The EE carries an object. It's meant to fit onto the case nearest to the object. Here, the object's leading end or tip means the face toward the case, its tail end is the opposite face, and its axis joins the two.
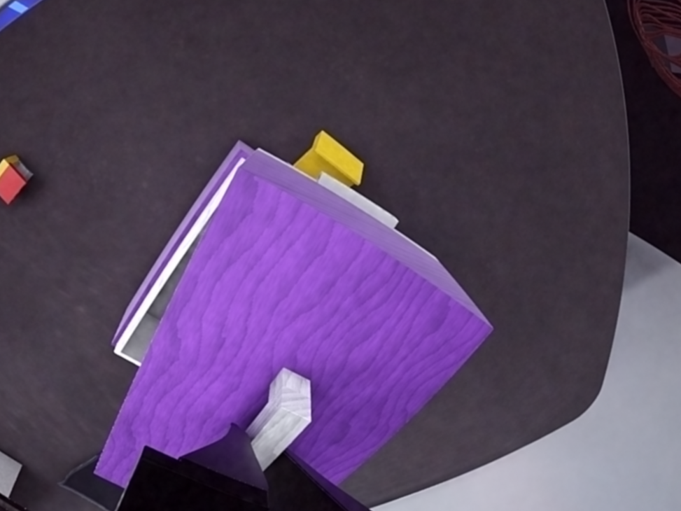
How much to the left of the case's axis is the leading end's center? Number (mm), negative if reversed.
-22
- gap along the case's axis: 44 mm

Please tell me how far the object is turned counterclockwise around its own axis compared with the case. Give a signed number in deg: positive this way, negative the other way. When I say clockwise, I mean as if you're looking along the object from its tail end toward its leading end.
7.9

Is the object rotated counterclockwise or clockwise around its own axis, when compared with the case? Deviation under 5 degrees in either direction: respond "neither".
counterclockwise

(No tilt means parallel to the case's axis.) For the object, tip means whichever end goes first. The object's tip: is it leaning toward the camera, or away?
away
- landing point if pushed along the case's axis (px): (263, 296)
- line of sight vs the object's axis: 31.4 degrees

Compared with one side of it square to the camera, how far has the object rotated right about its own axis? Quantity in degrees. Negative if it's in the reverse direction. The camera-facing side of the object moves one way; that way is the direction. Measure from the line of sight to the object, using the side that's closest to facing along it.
23.5

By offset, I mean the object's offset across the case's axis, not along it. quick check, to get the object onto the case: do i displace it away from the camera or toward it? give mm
away from the camera, 6 mm
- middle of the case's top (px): (230, 306)
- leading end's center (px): (268, 333)
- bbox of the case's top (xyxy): [113, 160, 366, 409]

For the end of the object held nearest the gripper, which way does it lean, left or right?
left

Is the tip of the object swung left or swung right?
It's swung right.
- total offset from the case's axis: 23 mm
